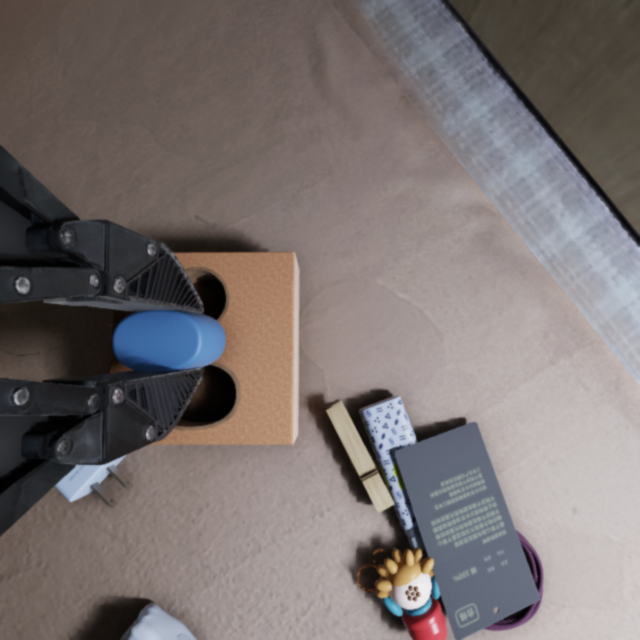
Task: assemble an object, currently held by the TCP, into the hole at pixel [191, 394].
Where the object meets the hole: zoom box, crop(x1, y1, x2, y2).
crop(10, 210, 270, 470)
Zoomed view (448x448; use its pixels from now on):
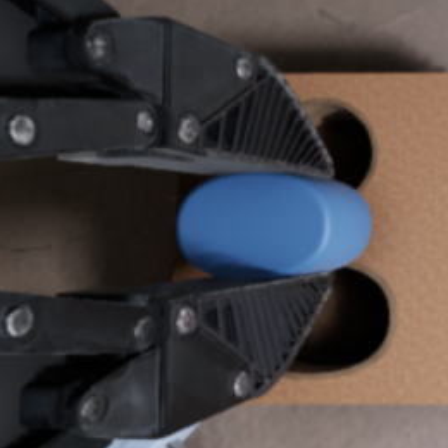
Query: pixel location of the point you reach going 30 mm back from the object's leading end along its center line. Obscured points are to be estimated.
[257, 225]
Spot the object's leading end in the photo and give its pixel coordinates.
[301, 225]
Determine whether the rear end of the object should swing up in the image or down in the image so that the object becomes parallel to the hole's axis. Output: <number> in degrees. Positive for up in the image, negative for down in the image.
5
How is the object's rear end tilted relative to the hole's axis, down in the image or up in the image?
down
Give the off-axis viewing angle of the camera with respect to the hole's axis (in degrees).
18°
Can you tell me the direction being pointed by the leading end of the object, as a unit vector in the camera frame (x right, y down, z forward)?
[0.04, 0.05, 1.00]
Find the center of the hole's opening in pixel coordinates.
[313, 318]
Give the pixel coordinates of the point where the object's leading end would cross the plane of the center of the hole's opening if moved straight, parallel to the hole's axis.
[306, 226]
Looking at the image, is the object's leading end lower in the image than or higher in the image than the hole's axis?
higher
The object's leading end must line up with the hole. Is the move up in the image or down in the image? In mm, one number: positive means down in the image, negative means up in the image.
26.6
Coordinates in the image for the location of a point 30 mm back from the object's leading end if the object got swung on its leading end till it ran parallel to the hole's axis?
[260, 214]
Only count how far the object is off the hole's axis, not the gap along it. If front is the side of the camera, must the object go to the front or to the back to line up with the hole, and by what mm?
To the front, 5.0 mm.
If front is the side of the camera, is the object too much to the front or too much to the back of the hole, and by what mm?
Too much to the back, 5.0 mm.
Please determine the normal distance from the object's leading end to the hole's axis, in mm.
27.1 mm
